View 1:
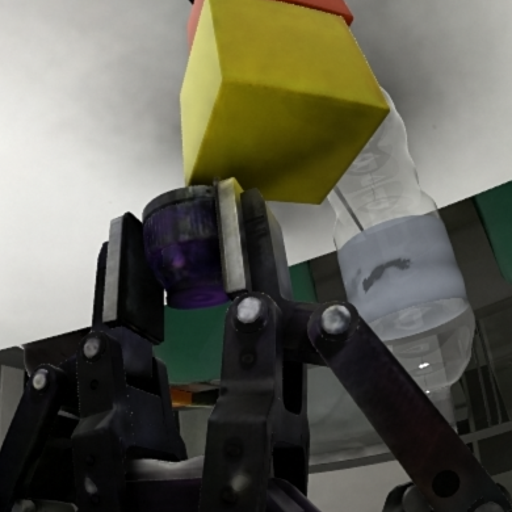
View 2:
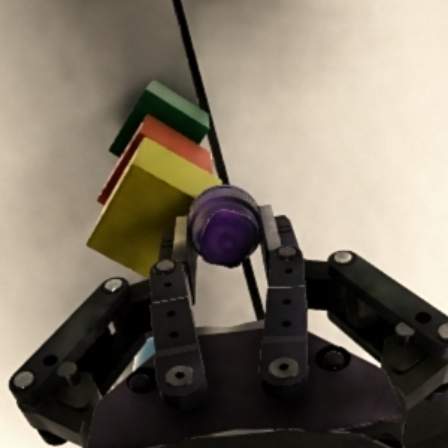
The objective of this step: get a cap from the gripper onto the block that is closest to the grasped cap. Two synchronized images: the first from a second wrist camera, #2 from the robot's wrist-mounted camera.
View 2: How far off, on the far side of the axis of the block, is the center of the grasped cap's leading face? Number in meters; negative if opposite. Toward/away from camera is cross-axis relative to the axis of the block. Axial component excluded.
-0.0118
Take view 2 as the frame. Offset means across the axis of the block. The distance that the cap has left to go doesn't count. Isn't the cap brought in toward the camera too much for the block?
Yes
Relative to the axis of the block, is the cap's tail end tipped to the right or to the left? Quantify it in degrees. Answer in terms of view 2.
2 deg left
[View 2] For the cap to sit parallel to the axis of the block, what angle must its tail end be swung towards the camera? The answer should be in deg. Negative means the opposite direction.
-4
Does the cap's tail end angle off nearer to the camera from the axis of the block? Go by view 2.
Yes
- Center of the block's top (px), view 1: (282, 155)
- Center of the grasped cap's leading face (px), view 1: (191, 212)
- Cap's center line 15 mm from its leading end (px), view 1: (196, 254)
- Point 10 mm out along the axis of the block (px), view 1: (289, 182)
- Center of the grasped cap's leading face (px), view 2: (224, 218)
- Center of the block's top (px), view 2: (153, 232)
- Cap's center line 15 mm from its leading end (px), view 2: (225, 230)
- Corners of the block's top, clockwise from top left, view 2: (132, 162), (227, 215), (174, 292), (84, 246)
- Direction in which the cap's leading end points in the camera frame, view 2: [-0.02, -0.16, 0.99]
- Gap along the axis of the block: 0.0055 m
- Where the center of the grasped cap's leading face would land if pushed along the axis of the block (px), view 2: (223, 213)
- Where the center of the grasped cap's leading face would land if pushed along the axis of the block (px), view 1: (190, 197)
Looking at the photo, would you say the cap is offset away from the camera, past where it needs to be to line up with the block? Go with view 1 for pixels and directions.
Yes
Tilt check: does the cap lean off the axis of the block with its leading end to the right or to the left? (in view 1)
Left
